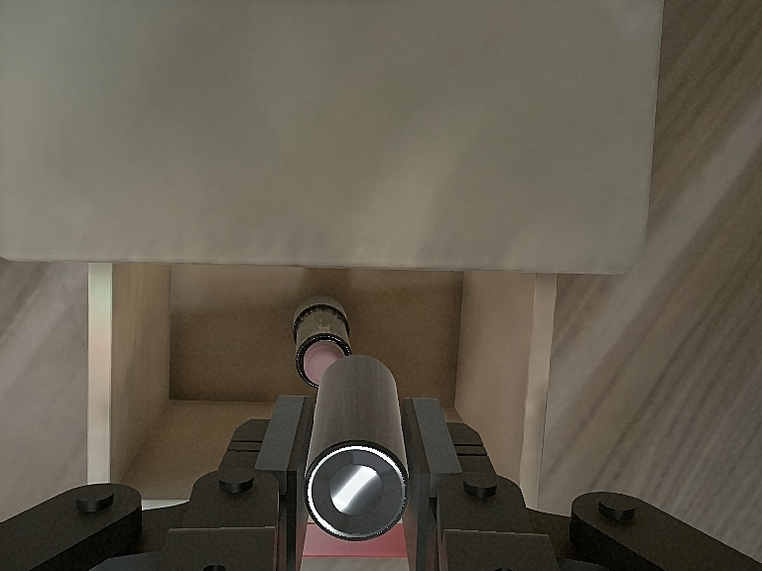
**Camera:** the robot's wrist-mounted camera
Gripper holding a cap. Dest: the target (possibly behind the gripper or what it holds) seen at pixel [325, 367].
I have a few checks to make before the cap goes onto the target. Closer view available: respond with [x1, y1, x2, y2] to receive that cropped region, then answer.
[270, 320, 420, 470]
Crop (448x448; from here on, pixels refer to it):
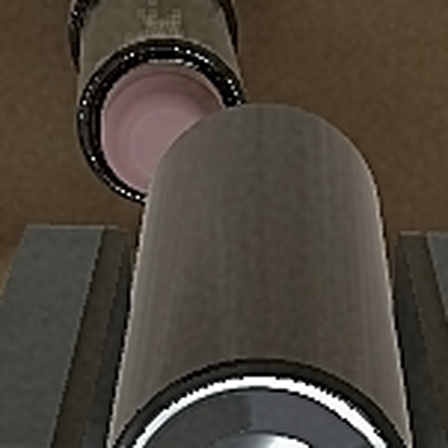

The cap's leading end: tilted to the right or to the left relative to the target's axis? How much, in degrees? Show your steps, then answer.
Leading end at [262, 216]
30 mm back along its center line: [261, 350]
If it were straight, that would be at [289, 333]
The difference has a component of 28.1 px to the left
At about 14.9 px/mm, that's 28.1 / 14.9 = 1.9 mm
Its tail end leans asin(1.9 / 30) = 4° that way, so its leading end points to the right
Answer: Right, 4°

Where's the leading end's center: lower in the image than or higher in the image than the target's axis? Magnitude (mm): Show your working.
Leading end at [262, 216], target at [165, 141]
Gap along the axis ≈ 24.7 mm
Pushed straight on, it lands at [245, 144]
Its miss has a component of 4.1 px toward the bottom of the picture
Scale that way ≈ 10.91 px/mm
Offset = 4.1 / 10.91 = 0.4 mm
Answer: Lower, 0.4 mm

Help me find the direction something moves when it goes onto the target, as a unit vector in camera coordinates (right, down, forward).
[-0.09, -0.13, 0.99]

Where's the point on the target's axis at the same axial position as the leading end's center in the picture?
[172, 213]

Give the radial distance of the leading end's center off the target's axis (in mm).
7.2 mm
